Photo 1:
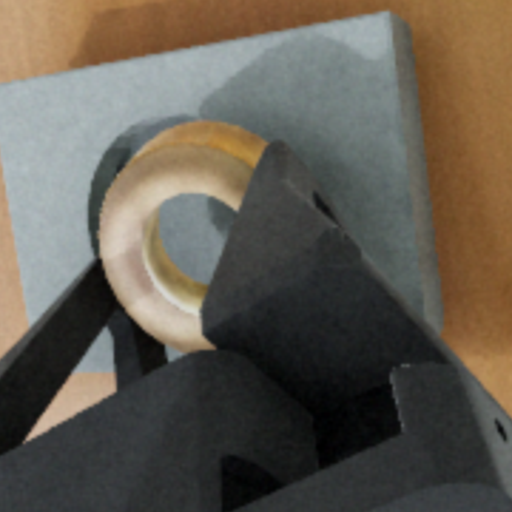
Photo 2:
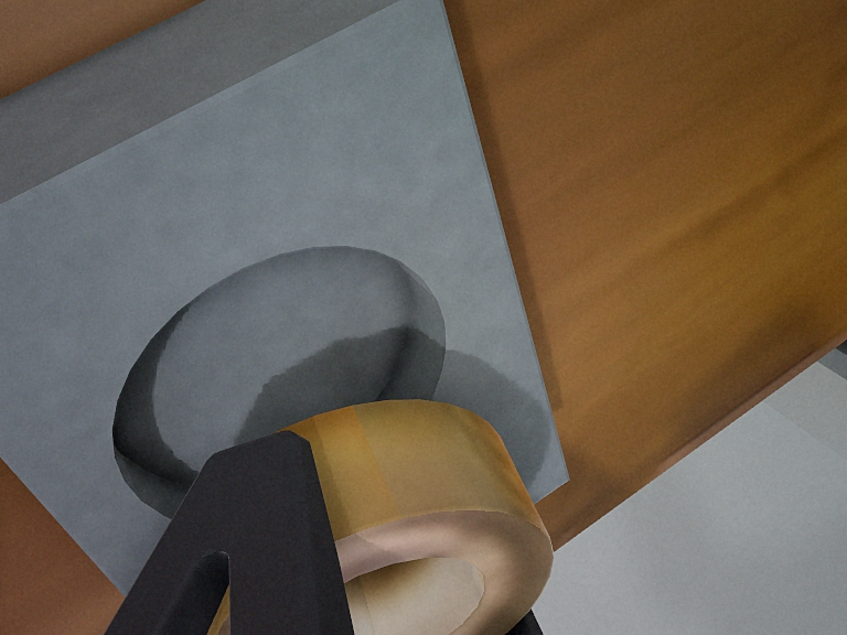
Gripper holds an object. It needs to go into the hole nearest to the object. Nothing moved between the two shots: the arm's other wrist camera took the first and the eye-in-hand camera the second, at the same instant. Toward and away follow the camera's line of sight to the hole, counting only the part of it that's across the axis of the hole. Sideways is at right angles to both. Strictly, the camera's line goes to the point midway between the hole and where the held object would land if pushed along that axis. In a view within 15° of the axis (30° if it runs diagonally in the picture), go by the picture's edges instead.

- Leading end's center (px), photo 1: (213, 228)
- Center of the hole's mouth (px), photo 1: (174, 223)
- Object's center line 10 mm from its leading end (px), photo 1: (202, 246)
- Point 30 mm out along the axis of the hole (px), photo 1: (112, 241)
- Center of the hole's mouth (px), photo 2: (293, 395)
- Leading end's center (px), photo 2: (348, 505)
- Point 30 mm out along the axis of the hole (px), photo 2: (393, 532)
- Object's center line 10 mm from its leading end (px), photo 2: (366, 565)
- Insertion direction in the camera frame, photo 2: [-0.49, -0.47, 0.73]
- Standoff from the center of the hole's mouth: 11 mm
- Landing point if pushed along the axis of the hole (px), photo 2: (317, 461)
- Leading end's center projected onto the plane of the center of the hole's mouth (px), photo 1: (230, 222)
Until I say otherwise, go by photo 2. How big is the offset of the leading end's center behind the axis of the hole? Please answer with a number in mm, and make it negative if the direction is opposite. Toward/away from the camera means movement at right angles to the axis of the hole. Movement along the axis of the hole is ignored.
13
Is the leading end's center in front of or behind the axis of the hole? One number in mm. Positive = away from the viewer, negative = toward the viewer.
13
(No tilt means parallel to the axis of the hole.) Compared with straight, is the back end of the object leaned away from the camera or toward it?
Away from the camera
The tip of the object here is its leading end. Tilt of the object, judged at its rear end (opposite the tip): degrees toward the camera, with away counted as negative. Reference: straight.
-5°
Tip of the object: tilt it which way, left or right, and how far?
15° to the left
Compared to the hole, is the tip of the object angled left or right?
Right.
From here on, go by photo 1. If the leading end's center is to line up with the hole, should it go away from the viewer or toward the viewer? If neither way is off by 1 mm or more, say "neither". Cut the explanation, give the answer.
Away
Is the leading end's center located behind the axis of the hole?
No
